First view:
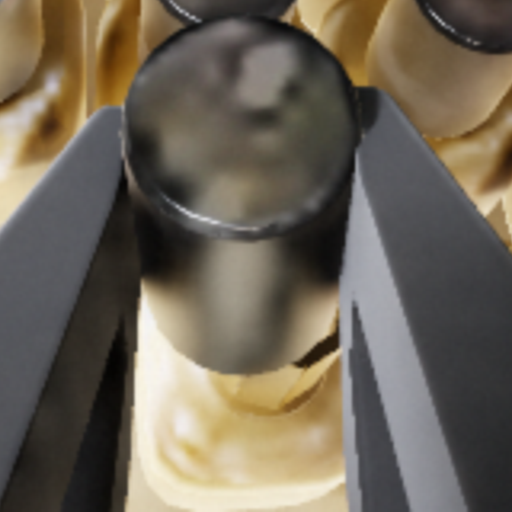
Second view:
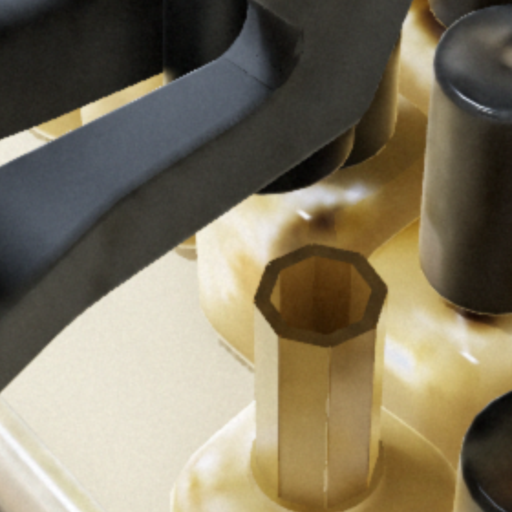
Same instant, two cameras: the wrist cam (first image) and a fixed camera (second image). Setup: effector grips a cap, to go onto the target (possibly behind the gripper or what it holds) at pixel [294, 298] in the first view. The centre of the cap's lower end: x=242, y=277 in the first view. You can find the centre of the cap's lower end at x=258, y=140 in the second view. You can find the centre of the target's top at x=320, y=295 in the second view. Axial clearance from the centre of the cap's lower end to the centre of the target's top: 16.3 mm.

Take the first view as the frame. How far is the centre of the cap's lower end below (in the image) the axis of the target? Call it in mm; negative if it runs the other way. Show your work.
Lower end at x=242, y=277, target at x=294, y=298
Gap along the axis ≈ 16.3 mm
Pushed straight on, it lands at x=226, y=316
Its miss has a component of 18.7 px down in the image
Scale that way ≈ 11.78 px/mm
Offset = 18.7 / 11.78 = 1.6 mm
Final answer: 1.6

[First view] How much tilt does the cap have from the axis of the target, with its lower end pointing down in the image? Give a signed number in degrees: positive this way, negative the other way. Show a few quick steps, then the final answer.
Lower end at x=242, y=277
20 mm back along its center line: x=242, y=176
If it were straight, that would be at x=267, y=215
The difference has a component of 39.7 px up in the image
At about 14.69 px/mm, that's 39.7 / 14.69 = 2.7 mm
Its top leans asin(2.7 / 20) = 8° that way, so its lower end points down in the image
Final answer: 8

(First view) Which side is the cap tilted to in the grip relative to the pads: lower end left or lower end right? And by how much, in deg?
0 degrees

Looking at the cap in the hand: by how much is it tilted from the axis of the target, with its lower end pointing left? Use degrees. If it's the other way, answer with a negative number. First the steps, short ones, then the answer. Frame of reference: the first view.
Lower end at x=242, y=277
20 mm back along its center line: x=242, y=176
If it were straight, that would be at x=267, y=215
The difference has a component of 25.0 px left
At about 14.49 px/mm, that's 25.0 / 14.49 = 1.7 mm
Its top leans asin(1.7 / 20) = 5° that way, so its lower end points right
Final answer: -5

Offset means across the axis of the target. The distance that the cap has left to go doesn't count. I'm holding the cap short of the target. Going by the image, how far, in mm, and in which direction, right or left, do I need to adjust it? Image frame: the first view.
6.1 mm, right
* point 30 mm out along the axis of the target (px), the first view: x=342, y=215
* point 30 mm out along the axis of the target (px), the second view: x=326, y=48
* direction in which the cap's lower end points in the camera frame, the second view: [0.00, 0.72, 0.70]
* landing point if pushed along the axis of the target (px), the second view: x=260, y=266
